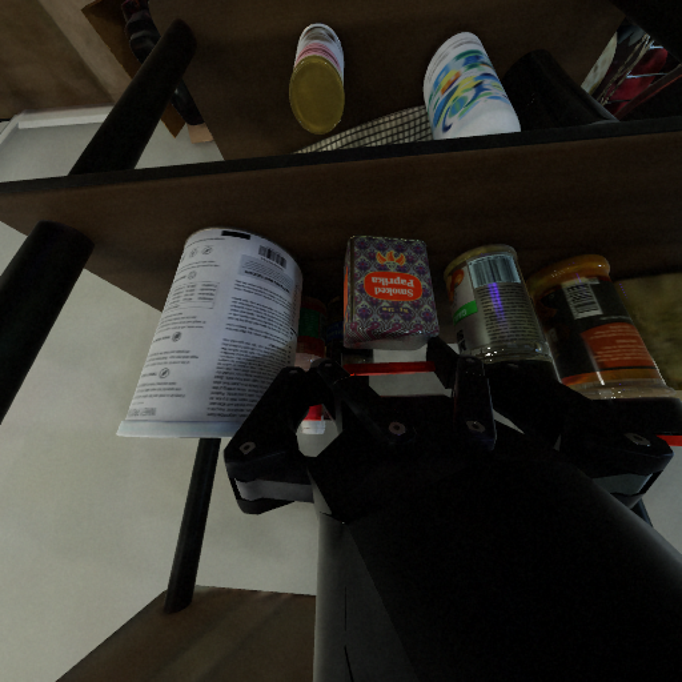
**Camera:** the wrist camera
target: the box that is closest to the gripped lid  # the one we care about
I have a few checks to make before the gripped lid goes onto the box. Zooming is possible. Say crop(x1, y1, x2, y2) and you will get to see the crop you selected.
crop(310, 250, 510, 450)
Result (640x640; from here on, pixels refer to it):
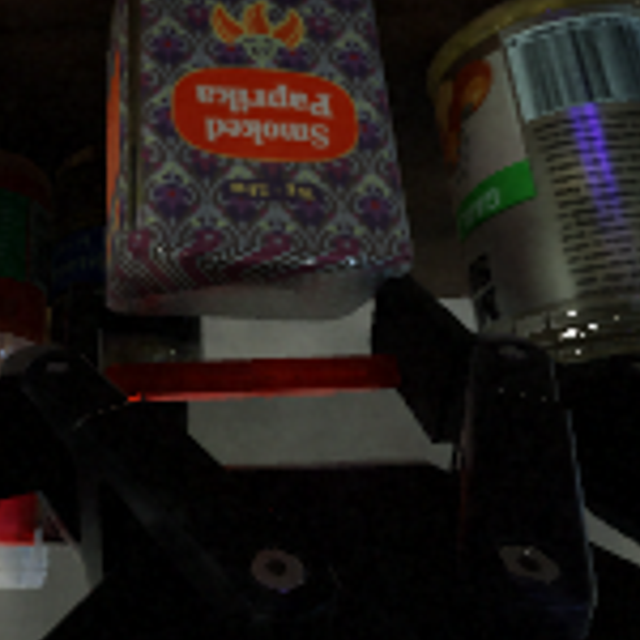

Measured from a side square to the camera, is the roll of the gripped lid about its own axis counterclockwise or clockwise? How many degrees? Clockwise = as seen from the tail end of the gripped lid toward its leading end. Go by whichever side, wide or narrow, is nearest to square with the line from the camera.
Clockwise, 15°

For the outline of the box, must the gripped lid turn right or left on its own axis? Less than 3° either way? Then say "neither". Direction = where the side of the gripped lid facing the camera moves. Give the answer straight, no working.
neither

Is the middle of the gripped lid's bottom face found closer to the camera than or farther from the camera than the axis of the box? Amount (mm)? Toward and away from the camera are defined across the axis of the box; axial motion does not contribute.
Unclear from this view: probably between 4.0 mm farther and 17.0 mm farther. I'd look again from closer, or from another side.

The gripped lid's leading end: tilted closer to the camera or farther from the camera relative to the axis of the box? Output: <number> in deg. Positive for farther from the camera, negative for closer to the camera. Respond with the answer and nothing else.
-11

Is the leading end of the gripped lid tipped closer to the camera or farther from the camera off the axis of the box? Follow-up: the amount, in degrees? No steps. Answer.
Closer, 11°

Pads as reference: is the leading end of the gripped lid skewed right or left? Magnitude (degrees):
Unclear from this view: probably between 27° left and 7° right. I'd look again from closer, or from another side.

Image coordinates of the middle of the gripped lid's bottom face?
(234, 366)

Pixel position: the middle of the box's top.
(247, 287)

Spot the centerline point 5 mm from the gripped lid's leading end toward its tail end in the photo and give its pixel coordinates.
(236, 388)

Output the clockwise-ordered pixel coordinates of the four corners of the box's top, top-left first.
(121, 241), (428, 253), (343, 322), (104, 313)

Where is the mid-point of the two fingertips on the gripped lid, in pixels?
(231, 305)

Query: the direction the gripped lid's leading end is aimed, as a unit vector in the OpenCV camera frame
[-0.04, -0.98, 0.19]

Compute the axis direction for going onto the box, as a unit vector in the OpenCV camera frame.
[0.01, -0.93, 0.36]

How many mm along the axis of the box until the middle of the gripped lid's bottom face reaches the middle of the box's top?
16.6 mm

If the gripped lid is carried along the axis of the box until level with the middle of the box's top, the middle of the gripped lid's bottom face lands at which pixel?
(231, 300)

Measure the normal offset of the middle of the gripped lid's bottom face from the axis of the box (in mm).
8.9 mm
